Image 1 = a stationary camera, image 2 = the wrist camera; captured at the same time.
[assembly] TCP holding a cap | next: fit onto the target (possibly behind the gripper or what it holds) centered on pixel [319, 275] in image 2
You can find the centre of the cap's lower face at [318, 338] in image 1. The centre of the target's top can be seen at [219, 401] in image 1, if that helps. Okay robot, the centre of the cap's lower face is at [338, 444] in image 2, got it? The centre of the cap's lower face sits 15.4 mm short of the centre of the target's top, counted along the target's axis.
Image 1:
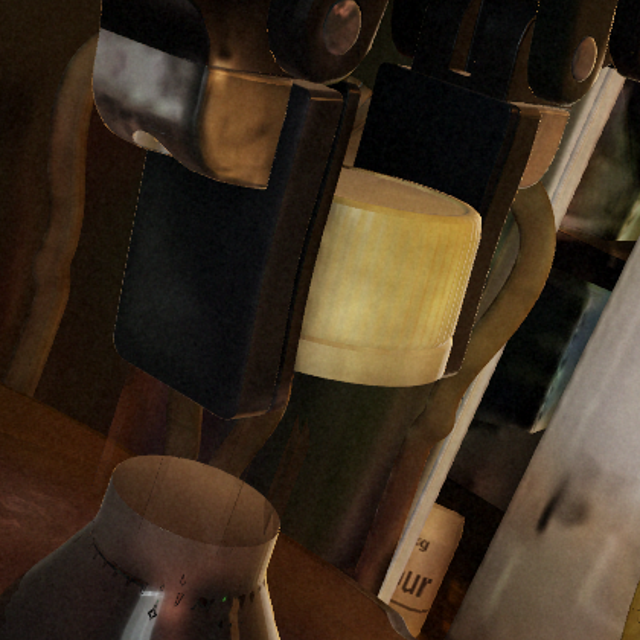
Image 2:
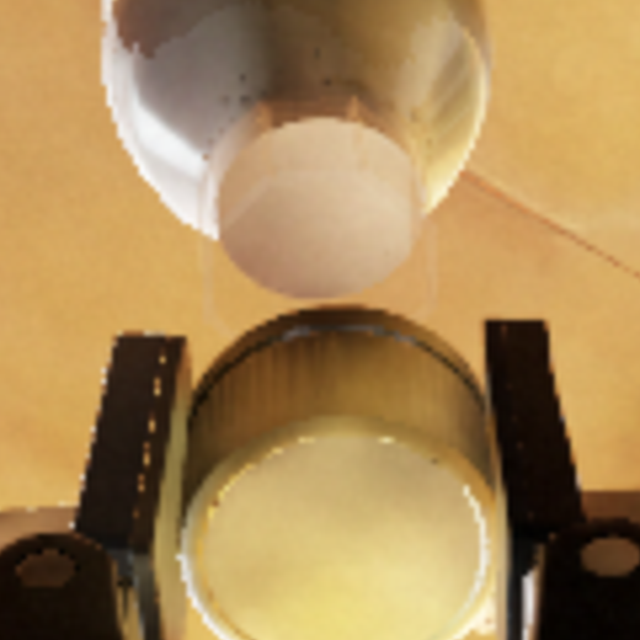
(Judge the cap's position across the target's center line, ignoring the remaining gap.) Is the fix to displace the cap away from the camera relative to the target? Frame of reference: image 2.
No

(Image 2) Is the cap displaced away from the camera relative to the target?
Yes

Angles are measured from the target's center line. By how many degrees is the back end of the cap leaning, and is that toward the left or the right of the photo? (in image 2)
3°, toward the left.

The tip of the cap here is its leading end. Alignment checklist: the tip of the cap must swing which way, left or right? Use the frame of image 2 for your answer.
left

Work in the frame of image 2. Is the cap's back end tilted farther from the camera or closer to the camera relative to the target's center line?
closer

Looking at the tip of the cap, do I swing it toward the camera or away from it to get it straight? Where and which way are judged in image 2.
Toward

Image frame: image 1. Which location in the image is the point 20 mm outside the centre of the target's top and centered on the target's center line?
[266, 267]

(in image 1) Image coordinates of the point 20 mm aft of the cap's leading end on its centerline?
[354, 183]

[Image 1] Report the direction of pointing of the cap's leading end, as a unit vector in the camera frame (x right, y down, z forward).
[-0.22, 0.91, 0.36]

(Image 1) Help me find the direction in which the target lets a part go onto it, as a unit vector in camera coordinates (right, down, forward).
[-0.34, 0.86, 0.38]

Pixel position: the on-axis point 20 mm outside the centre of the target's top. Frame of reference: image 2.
[332, 385]

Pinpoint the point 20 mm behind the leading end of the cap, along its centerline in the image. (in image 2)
[342, 555]

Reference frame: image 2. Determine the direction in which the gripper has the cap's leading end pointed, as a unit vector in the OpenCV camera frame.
[-0.01, -0.36, 0.93]

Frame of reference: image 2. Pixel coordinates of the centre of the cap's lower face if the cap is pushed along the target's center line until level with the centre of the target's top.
[327, 359]

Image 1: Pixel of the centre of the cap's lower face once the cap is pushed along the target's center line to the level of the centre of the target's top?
[278, 442]

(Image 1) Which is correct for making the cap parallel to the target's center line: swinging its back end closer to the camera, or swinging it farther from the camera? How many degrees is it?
closer, 2°

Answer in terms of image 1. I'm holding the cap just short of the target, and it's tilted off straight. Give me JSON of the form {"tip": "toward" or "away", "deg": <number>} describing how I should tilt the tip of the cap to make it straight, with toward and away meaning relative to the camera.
{"tip": "away", "deg": 2}
